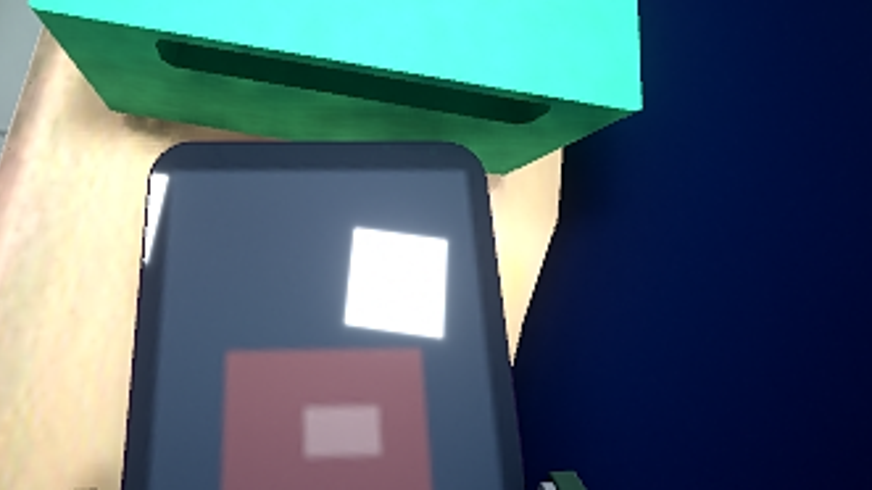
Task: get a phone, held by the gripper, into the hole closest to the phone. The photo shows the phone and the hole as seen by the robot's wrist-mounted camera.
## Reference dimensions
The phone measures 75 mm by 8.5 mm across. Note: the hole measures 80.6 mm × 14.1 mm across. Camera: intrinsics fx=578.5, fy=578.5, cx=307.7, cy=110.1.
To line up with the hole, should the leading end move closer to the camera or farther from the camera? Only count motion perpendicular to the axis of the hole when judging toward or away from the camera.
closer
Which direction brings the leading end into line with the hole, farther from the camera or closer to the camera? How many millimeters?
16 mm closer
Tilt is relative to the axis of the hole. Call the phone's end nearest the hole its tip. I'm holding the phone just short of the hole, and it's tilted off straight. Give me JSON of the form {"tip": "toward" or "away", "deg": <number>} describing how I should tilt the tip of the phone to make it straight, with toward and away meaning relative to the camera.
{"tip": "toward", "deg": 2}
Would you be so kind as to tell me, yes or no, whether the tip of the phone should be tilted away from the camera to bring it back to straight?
No
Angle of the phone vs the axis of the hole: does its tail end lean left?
no
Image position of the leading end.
(318,143)
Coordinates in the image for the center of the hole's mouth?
(351,84)
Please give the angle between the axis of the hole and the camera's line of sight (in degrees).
68
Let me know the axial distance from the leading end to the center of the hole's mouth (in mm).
9
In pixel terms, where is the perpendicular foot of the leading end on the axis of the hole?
(346,126)
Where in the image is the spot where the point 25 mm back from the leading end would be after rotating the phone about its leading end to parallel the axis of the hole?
(302,254)
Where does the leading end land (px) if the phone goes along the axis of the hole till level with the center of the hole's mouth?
(323,106)
